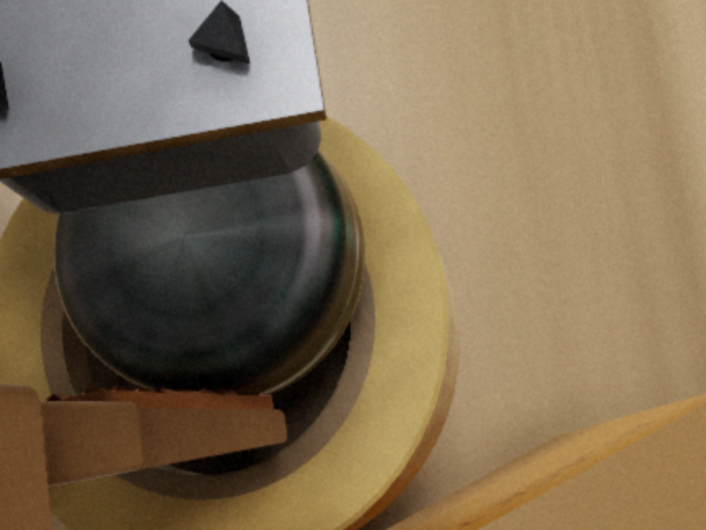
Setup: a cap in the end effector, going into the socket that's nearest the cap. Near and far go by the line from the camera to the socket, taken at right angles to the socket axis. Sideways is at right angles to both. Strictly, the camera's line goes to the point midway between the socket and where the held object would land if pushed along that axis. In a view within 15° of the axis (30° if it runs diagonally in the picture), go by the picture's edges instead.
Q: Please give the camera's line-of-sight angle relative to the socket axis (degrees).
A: 17°
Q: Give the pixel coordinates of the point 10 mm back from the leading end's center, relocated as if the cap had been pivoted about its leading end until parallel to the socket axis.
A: [207, 247]
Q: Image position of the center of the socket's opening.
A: [203, 322]
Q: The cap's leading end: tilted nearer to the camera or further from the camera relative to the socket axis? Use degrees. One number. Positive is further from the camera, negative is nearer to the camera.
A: -4
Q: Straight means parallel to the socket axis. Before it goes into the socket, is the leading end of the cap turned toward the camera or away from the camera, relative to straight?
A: toward
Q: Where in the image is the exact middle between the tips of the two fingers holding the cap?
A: [217, 253]
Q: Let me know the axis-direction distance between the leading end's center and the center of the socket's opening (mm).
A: 4.9 mm
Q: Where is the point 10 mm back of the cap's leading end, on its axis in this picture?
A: [201, 246]
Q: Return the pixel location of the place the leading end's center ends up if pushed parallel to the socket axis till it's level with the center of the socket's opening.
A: [233, 265]
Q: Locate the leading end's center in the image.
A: [225, 259]
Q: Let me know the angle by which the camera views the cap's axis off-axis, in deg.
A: 21°
